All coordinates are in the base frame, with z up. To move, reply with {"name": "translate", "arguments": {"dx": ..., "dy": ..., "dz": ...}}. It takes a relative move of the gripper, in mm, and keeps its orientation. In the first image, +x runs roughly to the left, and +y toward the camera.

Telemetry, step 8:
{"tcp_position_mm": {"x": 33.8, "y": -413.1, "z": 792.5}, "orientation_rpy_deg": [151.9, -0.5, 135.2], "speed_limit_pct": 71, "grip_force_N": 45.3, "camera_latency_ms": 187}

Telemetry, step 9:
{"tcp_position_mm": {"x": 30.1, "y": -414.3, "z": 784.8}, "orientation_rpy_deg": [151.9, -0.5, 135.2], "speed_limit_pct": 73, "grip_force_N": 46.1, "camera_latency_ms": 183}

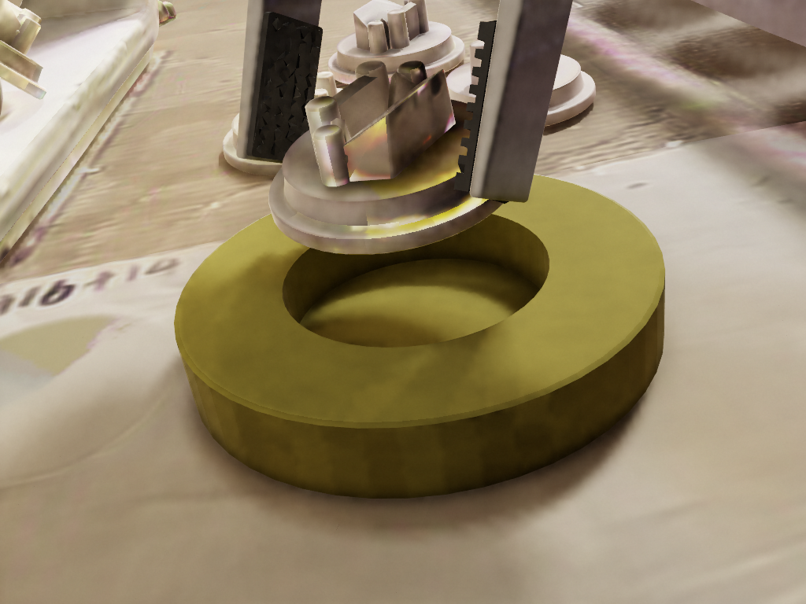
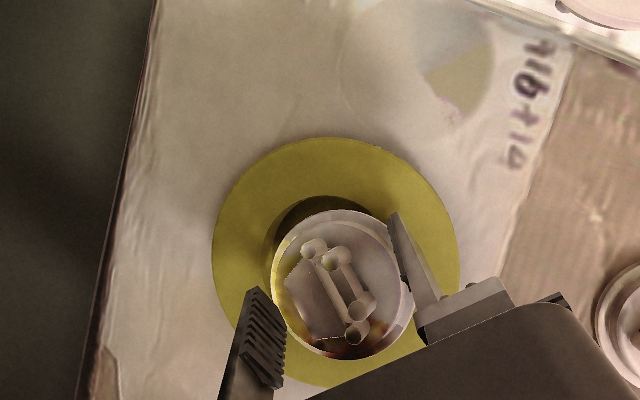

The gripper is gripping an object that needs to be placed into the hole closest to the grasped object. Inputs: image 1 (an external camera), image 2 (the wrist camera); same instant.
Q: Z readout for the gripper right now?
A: 784.8

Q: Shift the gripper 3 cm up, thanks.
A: {"name": "translate", "arguments": {"dx": 0.0, "dy": 0.0, "dz": 30.0}}

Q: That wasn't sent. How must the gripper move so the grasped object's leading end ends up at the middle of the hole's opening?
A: {"name": "translate", "arguments": {"dx": -0.5, "dy": 12.6, "dz": -19.6}}
